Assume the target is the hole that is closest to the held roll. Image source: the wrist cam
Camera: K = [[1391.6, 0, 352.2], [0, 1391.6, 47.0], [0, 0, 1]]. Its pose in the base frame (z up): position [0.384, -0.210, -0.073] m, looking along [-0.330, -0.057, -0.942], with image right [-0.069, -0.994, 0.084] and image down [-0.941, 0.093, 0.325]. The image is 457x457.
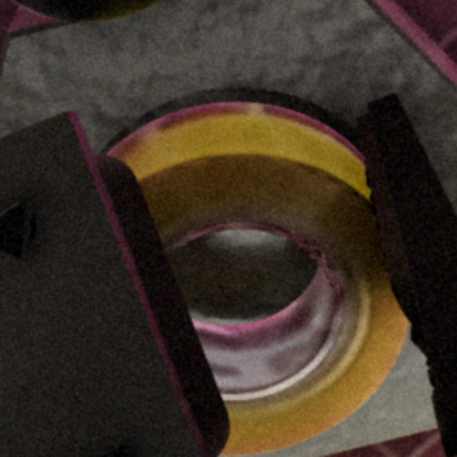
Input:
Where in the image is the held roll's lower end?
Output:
(232, 248)

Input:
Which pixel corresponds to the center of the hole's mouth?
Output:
(238, 244)

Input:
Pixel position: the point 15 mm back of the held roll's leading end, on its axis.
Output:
(237, 310)

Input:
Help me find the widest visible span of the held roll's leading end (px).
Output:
329 px

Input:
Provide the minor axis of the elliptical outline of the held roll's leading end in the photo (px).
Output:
281 px

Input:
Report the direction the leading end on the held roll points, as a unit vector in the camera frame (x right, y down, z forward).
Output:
[-0.12, -0.39, 0.91]

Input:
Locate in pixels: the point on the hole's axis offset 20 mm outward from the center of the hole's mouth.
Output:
(239, 316)

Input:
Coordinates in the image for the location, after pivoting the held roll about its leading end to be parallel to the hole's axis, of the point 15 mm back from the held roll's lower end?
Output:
(232, 303)

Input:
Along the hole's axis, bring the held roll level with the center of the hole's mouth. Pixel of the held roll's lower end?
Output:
(232, 231)

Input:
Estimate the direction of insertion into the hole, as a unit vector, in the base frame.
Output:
[0.00, 0.00, -1.00]

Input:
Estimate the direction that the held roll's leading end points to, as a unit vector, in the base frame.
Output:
[0.08, 0.03, -1.00]

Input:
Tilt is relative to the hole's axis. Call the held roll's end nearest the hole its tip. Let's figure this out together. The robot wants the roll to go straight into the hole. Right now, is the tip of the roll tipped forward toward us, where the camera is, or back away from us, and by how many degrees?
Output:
Forward toward us, 4 degrees.

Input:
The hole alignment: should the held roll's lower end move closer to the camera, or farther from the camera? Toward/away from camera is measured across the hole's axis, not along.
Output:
Farther

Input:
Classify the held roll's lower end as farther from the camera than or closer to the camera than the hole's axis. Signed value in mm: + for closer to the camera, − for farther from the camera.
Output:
2

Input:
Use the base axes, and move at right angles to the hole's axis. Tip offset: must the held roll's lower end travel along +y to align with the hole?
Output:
No

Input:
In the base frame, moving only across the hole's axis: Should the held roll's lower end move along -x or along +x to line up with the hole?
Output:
-x

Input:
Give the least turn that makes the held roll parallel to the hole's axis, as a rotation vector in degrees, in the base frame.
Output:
[-2, 4, 0]
